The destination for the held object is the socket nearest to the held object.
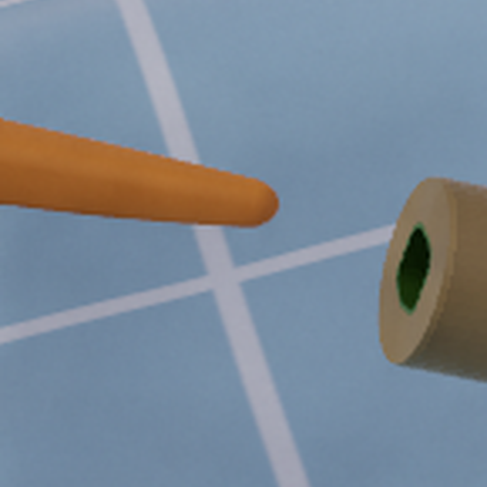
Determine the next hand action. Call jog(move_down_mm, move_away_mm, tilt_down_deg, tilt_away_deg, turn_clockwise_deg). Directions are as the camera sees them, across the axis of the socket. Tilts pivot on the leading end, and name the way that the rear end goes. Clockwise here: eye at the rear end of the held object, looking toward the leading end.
jog(2.7, 0.1, -2, -12, 0)
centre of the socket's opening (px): (413, 270)
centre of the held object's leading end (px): (278, 208)
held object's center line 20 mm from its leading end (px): (34, 164)
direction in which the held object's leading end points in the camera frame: [0.95, 0.18, 0.25]
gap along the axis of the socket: 12 mm
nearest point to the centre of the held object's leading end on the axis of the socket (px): (271, 240)
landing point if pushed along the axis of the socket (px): (420, 238)
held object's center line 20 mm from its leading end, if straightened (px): (42, 158)
